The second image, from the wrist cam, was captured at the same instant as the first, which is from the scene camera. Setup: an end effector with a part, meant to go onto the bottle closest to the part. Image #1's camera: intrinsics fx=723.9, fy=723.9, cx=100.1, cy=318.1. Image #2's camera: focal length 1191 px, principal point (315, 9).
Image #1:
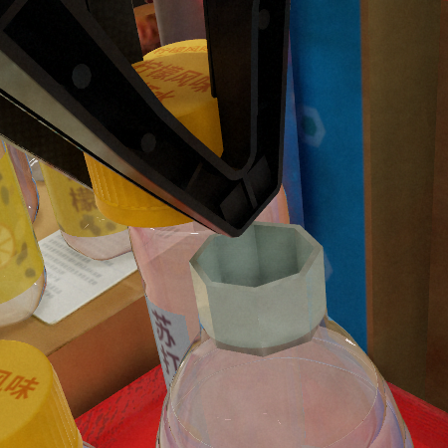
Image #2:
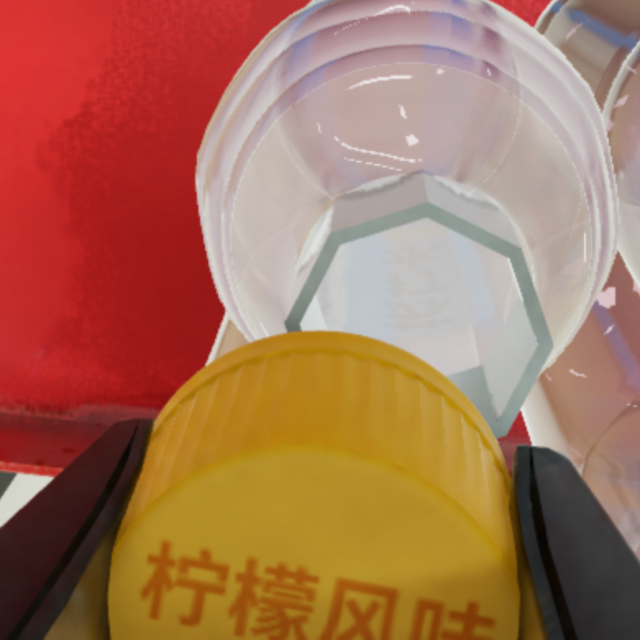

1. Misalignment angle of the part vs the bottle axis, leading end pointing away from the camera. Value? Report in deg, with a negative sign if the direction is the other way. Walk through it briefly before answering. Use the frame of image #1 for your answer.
Leading end at (177, 181)
10 mm back along its center line: (166, 132)
If it were straight, that would be at (168, 131)
The difference has a component of 0.5 px closer to the camera
At about 2.18 px/mm, that's 0.5 / 2.18 = 0.2 mm
Its rear end leans asin(0.2 / 10) = 1° that way, so its leading end points farther from the camera
Final answer: 1
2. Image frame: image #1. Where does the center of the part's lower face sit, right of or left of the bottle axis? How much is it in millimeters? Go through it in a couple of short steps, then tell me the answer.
Leading end at (177, 181), bottle at (254, 254)
Gap along the axis ≈ 18.4 mm
Pushed straight on, it lands at (192, 263)
Its miss has a component of 62.6 px left
Scale that way ≈ 5.11 px/mm
Offset = 62.6 / 5.11 = 12.3 mm
Final answer: left, 12.3 mm
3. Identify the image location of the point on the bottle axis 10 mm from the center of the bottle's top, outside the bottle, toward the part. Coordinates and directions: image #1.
(248, 209)
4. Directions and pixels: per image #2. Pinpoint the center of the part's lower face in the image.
(321, 514)
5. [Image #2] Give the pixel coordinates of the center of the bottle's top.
(419, 335)
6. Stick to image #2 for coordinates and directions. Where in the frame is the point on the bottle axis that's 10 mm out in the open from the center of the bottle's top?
(422, 373)
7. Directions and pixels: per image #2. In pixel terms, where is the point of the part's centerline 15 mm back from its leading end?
(310, 627)
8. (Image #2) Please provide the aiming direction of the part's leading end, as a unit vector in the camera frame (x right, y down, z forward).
[0.06, -0.10, 0.99]
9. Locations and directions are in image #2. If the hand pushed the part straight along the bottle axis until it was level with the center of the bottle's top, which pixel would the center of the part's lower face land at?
(331, 422)
